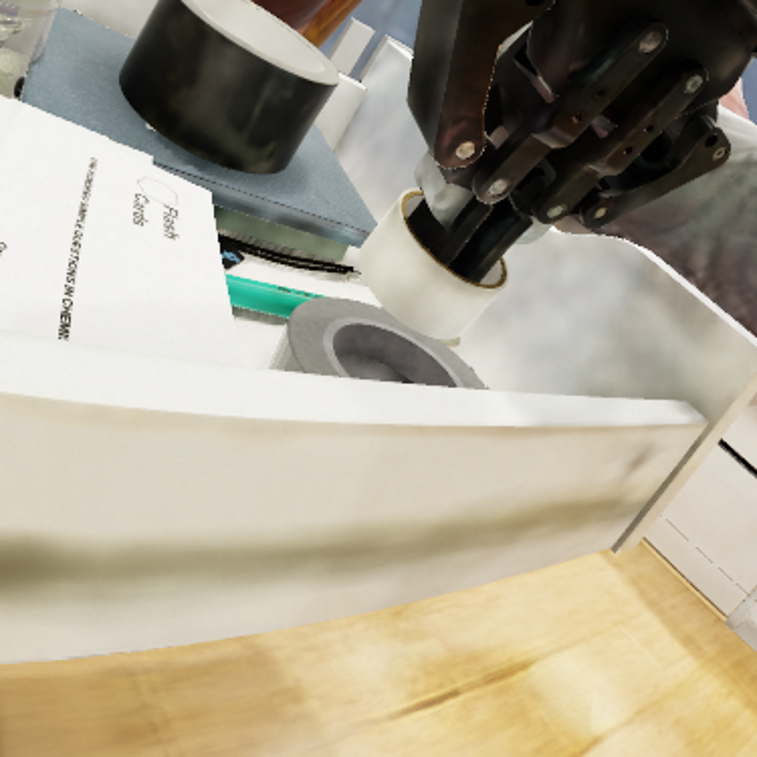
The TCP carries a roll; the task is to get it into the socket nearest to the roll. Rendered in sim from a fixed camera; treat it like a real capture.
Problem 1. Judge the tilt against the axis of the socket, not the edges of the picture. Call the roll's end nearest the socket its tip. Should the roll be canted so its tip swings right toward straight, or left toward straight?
Right

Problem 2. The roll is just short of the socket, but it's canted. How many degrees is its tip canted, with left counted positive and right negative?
+9°

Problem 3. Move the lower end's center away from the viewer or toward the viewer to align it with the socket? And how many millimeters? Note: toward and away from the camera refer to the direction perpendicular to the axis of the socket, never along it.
toward, 6.7 mm

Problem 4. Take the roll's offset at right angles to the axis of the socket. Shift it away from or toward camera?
Toward

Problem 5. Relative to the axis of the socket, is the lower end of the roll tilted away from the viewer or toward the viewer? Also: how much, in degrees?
away, 9 degrees

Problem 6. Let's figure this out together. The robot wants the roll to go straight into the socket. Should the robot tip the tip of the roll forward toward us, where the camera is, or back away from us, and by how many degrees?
Forward toward us, 9 degrees.

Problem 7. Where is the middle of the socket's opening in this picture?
(397, 368)

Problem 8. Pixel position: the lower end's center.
(415, 286)

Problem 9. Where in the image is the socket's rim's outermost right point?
(459, 403)

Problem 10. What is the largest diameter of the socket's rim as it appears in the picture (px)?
143 px

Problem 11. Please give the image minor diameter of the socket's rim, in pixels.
67 px

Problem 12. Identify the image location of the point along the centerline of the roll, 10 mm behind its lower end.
(431, 265)

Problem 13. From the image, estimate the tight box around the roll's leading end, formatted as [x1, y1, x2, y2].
[358, 237, 467, 339]

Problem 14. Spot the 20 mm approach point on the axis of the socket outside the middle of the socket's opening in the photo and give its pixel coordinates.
(423, 321)

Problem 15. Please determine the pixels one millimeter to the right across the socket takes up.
2.9

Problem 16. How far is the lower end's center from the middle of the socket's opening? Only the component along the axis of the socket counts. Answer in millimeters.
26.1 mm

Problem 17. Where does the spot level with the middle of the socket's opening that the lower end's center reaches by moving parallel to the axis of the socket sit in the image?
(381, 348)

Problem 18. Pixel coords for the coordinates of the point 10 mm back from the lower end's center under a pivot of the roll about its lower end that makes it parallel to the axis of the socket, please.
(429, 261)

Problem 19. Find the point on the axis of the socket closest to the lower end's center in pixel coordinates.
(432, 305)
